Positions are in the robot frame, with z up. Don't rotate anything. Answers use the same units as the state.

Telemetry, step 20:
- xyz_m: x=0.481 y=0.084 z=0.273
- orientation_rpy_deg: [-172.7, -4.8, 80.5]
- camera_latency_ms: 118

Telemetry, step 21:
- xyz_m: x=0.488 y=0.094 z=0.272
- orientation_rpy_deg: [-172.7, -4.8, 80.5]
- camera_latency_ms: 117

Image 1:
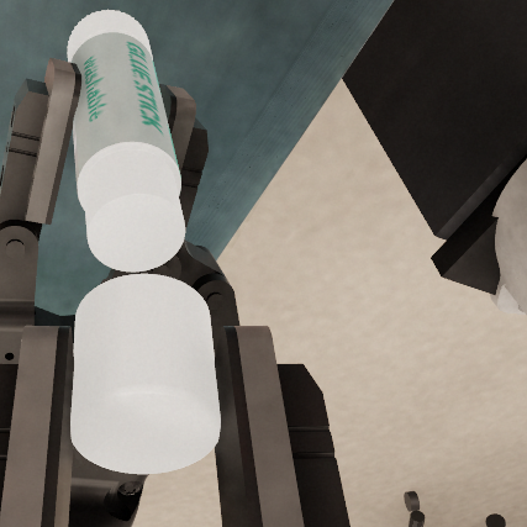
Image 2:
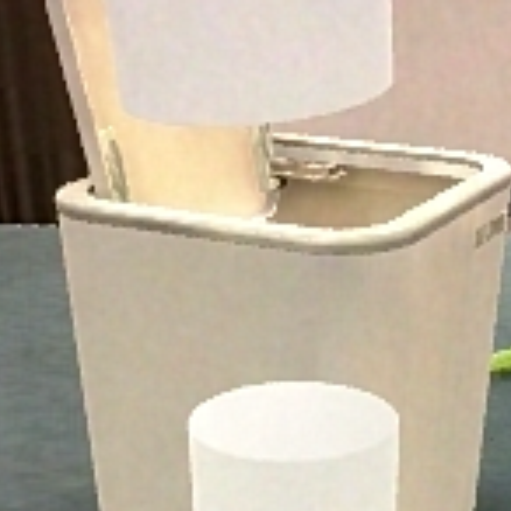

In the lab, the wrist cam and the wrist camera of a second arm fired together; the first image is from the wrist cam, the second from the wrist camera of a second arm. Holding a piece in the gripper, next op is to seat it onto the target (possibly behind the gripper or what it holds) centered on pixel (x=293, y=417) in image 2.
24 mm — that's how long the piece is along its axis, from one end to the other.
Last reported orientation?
[-172.7, -4.8, 80.5]
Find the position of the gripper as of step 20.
x=0.481 y=0.084 z=0.273
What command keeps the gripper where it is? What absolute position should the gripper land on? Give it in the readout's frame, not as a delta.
x=0.488 y=0.094 z=0.272
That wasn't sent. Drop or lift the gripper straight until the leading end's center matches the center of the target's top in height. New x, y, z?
x=0.488 y=0.094 z=0.244
